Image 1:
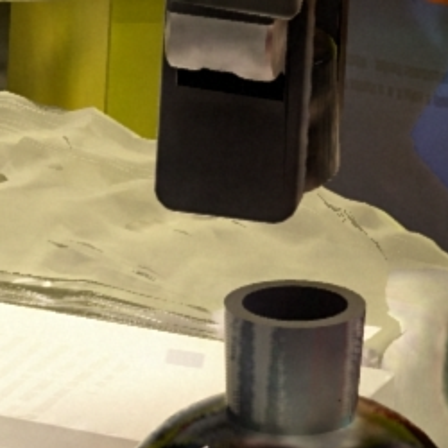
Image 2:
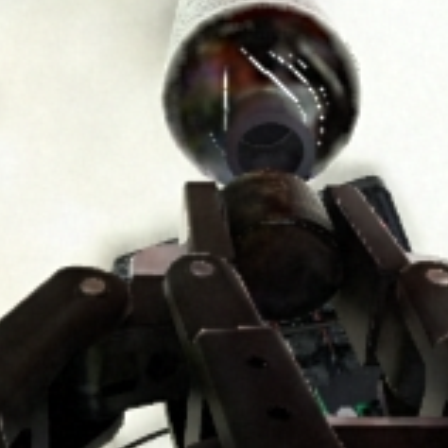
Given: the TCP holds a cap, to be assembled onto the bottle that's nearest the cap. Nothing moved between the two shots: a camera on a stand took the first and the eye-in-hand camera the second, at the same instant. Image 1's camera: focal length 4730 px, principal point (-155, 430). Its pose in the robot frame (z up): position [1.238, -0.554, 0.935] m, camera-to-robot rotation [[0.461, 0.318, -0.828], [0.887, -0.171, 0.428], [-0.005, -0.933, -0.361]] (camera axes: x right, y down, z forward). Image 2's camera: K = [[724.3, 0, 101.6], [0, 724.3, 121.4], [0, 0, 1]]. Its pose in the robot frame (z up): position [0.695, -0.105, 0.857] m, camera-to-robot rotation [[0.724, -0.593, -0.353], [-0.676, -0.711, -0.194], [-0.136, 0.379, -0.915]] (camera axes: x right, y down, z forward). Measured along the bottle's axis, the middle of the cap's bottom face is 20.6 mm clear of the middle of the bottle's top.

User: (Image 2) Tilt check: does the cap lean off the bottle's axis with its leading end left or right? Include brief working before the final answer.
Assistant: Leading end at (263, 220)
20 mm back along its center line: (280, 273)
If it were straight, that would be at (270, 270)
The difference has a component of 9.5 px right
At about 5.02 px/mm, that's 9.5 / 5.02 = 1.9 mm
Its rear end leans asin(1.9 / 20) = 5° that way, so its leading end points left
=> left
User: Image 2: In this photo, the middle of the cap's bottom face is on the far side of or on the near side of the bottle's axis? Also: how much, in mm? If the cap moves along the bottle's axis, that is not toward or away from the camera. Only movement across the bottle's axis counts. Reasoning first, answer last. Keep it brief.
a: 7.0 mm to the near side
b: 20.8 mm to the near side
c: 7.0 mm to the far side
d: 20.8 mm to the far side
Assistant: Image 2: leading end at (263, 220), bottle at (269, 153)
Image 1: leading end at (252, 167), bottle at (294, 302)
Let g be the gap along the axis, d the offset away from image 2's camera, and s the offset to the right in image 2
s ≈ -3.9 mm
In image 2 it looks 15.0 mm out along the axis: 0.42 g + 0.91 d + 0.02 s = 15.0
In image 1 it looks 20.6 mm out along the axis: 0.94 g - 0.02 d - 0.33 s = 20.6
Solving: g = 20.7 mm, d = 7.0 mm
=> c
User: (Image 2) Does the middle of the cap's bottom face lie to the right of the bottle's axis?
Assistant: no
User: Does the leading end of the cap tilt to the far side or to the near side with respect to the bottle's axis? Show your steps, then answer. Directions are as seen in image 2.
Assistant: If it were straight, the cap would be seen about 30° from end-on
It's seen about 33° from end-on
Its rear end leans 33 - 30 = 3° to the far side, so its leading end points to the near side
=> near side
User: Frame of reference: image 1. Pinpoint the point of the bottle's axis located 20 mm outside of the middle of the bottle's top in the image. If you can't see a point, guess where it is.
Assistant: (298, 180)
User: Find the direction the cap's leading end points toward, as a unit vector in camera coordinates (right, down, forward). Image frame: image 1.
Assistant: [0.06, 0.89, 0.44]
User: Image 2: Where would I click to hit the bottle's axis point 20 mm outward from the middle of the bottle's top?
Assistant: (276, 190)
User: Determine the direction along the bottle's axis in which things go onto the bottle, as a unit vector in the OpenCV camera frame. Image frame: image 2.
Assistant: [0.14, -0.38, 0.92]
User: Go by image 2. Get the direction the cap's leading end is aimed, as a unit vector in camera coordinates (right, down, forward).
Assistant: [0.03, -0.41, 0.91]
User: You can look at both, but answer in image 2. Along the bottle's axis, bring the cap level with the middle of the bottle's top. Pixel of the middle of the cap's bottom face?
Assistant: (258, 179)
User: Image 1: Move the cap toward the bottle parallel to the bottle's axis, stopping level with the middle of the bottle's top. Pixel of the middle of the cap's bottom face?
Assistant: (249, 293)
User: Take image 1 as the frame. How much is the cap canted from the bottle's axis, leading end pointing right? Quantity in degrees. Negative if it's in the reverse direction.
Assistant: 3
